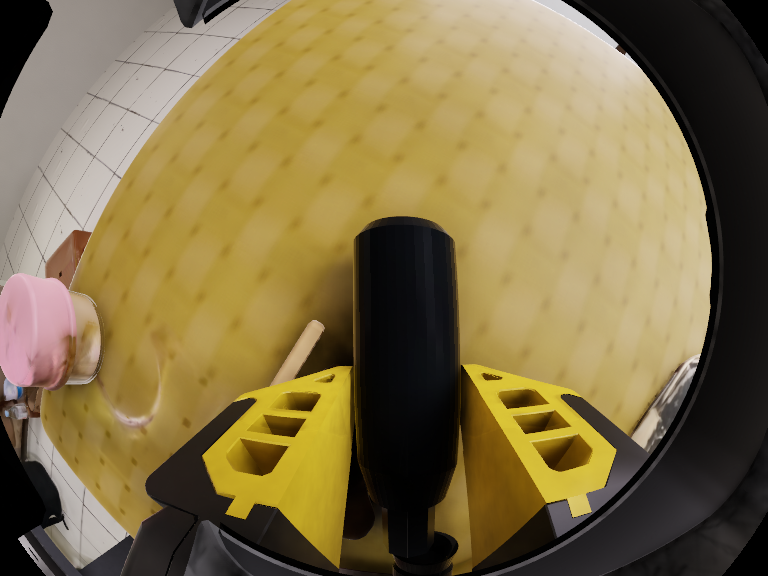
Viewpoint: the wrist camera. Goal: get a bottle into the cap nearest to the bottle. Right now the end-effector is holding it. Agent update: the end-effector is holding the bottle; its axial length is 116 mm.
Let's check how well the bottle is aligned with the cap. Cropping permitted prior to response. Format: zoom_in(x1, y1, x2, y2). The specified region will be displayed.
zoom_in(300, 336, 540, 576)
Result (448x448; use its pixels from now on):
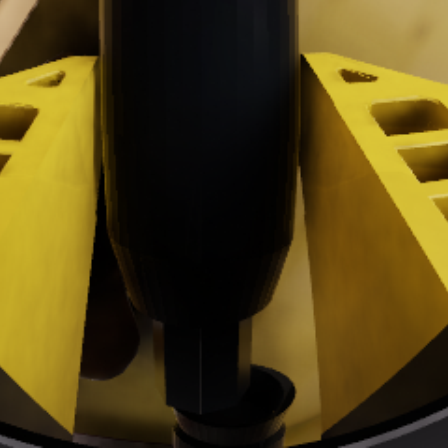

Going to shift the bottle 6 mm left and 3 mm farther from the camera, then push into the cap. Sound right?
No. That move goes the wrong way. Shift the bottle 6 mm right and 3 mm farther from the camera. Then push it straight in.

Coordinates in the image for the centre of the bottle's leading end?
[202, 386]

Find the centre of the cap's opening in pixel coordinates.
[232, 394]

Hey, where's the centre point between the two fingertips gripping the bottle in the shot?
[200, 80]

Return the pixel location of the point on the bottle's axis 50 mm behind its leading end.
[203, 168]

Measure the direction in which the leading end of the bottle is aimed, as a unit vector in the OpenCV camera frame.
[0.02, 0.99, -0.15]

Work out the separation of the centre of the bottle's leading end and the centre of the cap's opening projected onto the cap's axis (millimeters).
4 mm

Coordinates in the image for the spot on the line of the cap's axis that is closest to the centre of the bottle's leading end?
[234, 379]

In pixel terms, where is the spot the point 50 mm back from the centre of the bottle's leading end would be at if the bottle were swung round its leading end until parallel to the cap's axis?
[208, 168]

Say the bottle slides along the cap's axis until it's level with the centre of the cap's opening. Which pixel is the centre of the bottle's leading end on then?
[201, 401]
